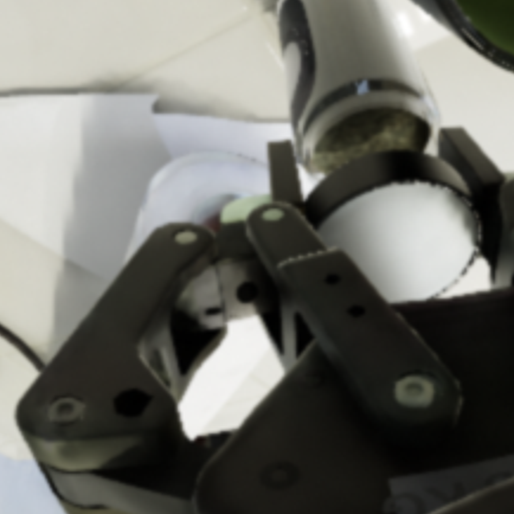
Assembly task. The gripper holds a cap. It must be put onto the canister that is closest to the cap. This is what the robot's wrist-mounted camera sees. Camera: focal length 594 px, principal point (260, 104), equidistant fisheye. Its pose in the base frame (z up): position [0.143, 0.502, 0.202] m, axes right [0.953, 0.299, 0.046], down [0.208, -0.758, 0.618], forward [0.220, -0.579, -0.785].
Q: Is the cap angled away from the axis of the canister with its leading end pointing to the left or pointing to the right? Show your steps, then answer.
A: Leading end at (384, 223)
10 mm back along its center line: (392, 250)
If it were straight, that would be at (392, 254)
The difference has a component of 1.8 px to the right
At about 4.18 px/mm, that's 1.8 / 4.18 = 0.4 mm
Its rear end leans asin(0.4 / 10) = 2° that way, so its leading end points to the left
So: left

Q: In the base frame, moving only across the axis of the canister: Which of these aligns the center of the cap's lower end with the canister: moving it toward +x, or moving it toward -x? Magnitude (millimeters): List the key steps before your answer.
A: Move to the right ≈ 1.9 mm, along [0.82, 0.58, 0.00]
Move away from the viewer ≈ -0.3 mm, along [0.58, -0.82, 0.00]
x: 1.9 × 0.82 + -0.3 × 0.58 = 1.4 mm
So: +x, 1.4 mm

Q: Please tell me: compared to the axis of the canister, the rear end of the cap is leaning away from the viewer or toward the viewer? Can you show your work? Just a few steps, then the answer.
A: If it were straight, the cap would be seen about 52° from end-on
It's seen about 43° from end-on
Its rear end leans 52 - 43 = 9° toward the viewer, so its leading end points away from the viewer
So: toward

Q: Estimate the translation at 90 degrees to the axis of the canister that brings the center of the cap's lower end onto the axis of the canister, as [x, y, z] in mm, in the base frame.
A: [1.4, 1.4, 0.0]

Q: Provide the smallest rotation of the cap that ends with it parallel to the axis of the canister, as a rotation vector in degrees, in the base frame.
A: [9, 3, 0]

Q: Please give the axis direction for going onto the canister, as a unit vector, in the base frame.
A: [0.00, 0.00, -1.00]

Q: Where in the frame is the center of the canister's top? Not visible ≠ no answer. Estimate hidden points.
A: (371, 144)

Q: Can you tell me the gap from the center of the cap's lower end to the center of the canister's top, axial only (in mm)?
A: 28.4 mm

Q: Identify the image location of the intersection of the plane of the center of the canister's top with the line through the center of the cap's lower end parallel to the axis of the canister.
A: (365, 147)
